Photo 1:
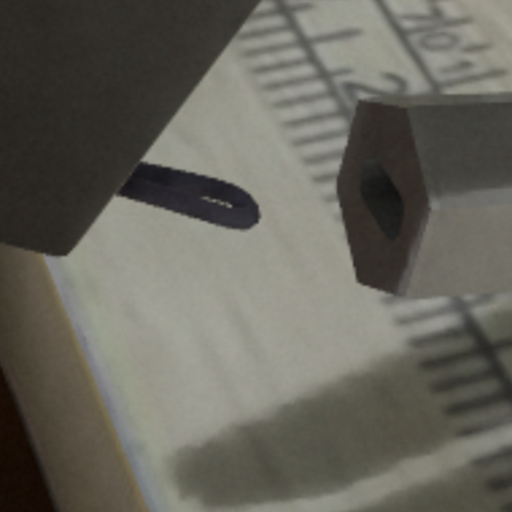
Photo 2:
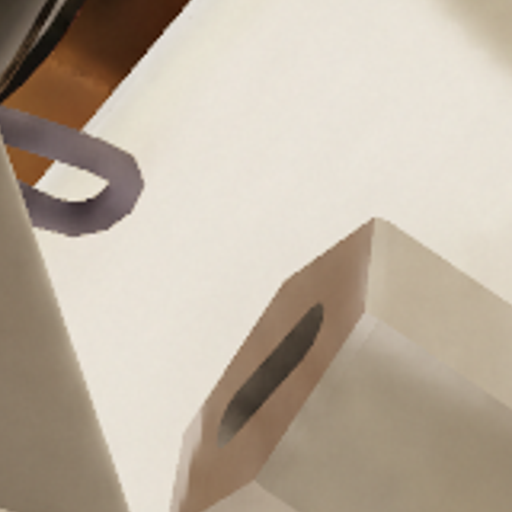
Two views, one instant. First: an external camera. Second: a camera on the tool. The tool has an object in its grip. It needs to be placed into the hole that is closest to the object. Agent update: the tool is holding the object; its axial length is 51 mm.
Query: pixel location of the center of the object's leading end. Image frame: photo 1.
(257, 211)
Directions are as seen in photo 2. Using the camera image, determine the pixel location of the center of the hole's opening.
(269, 375)
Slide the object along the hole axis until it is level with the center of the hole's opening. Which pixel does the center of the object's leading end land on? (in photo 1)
(365, 204)
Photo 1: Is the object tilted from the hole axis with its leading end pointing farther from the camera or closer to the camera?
farther
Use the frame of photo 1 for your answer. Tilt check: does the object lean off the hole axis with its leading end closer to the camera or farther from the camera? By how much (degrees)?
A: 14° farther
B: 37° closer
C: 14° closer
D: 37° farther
A
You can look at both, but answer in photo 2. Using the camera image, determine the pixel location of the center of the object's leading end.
(132, 207)
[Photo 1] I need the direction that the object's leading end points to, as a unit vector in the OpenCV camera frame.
[0.65, 0.26, 0.71]
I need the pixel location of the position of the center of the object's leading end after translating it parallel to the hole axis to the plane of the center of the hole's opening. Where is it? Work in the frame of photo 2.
(299, 320)
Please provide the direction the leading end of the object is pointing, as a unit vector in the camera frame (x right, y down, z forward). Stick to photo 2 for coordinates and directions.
[0.85, 0.35, 0.40]
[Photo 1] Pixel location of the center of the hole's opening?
(381, 197)
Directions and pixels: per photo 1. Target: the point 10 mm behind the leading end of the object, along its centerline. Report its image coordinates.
(140, 180)
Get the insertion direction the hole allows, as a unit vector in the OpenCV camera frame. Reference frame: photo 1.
[0.82, -0.02, 0.57]
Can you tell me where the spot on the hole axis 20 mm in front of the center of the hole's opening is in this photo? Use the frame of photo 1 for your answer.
(111, 213)
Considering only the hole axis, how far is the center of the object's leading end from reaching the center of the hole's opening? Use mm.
8.5 mm
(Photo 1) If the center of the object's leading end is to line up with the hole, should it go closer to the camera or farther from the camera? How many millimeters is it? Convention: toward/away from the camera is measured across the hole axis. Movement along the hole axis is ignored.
closer, 2.7 mm
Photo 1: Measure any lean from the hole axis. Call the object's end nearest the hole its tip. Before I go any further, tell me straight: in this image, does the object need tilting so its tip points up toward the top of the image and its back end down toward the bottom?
Yes
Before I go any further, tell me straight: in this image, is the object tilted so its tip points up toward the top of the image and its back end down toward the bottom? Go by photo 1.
No
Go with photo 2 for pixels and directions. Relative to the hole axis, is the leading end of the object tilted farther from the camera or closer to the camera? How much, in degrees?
farther, 18°
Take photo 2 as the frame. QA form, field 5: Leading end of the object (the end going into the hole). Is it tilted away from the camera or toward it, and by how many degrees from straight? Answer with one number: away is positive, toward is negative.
18°
